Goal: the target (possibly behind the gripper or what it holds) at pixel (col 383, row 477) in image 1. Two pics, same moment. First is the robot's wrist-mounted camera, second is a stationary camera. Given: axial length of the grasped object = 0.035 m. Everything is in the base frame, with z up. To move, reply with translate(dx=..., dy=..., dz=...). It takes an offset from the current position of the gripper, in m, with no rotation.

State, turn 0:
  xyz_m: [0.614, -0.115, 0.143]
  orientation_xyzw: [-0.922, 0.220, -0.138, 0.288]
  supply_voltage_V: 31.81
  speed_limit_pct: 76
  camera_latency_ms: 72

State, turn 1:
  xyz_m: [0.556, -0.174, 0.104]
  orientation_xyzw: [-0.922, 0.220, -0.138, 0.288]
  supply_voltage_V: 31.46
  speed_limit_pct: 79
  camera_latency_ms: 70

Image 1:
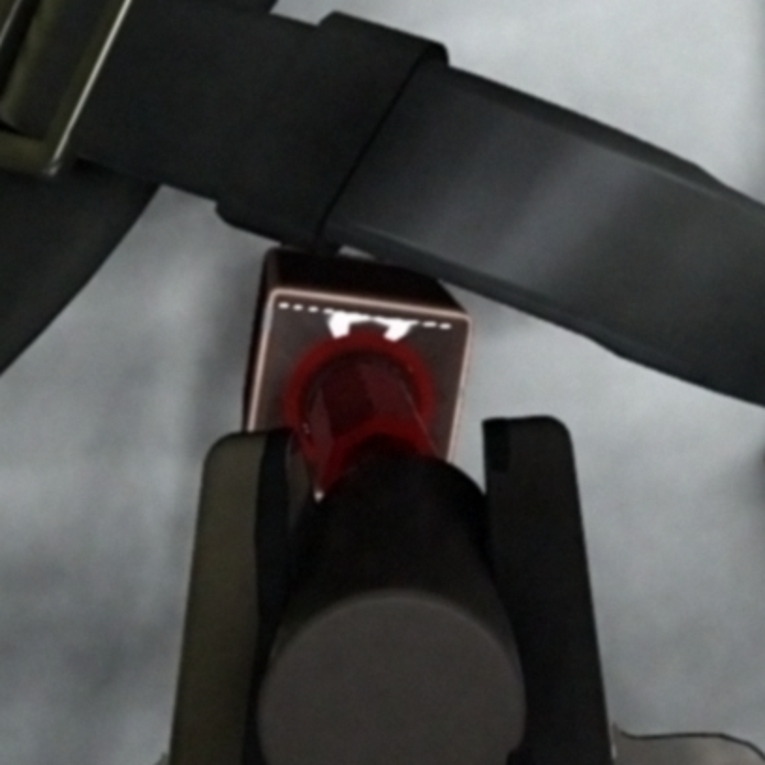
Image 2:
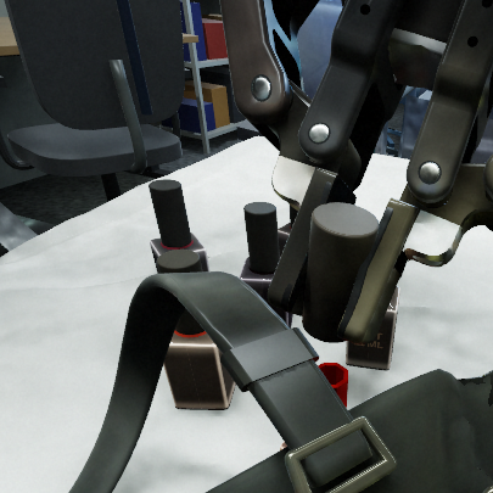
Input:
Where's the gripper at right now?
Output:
[0.556, -0.174, 0.104]
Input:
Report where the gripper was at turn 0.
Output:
[0.614, -0.115, 0.143]
